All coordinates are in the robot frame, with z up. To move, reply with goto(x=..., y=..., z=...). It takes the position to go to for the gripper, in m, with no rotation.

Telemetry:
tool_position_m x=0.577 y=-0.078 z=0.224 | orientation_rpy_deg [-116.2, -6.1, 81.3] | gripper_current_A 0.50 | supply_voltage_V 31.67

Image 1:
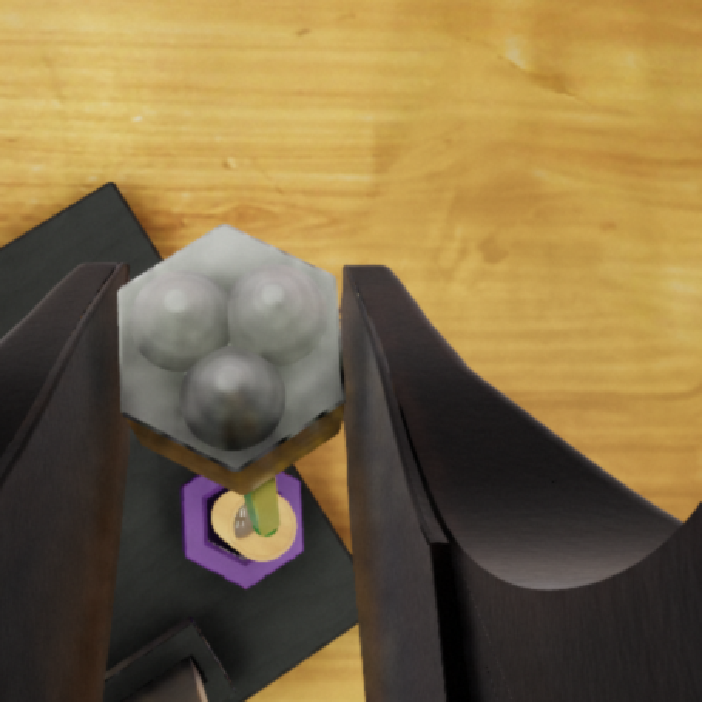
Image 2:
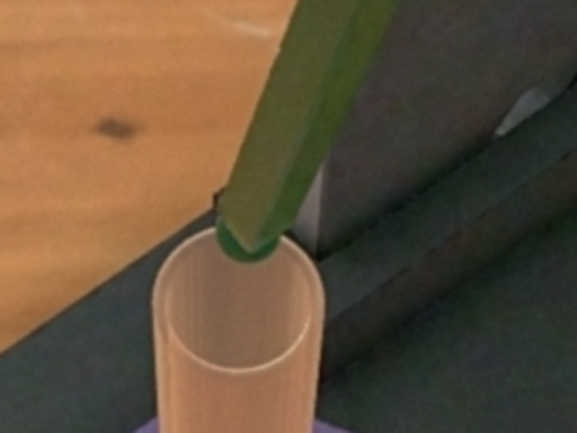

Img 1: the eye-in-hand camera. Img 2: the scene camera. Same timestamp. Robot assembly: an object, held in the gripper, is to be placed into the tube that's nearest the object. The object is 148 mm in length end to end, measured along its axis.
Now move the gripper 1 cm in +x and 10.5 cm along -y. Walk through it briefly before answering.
Now at x=0.577 y=-0.078 z=0.224
Move by x=0.010 y=-0.105 z=0.000
x: 0.577 + 0.010 = 0.587
y: -0.078 - 0.105 = -0.183
z: 0.224 + 0.000 = 0.224
Answer: goto(x=0.587, y=-0.183, z=0.224)
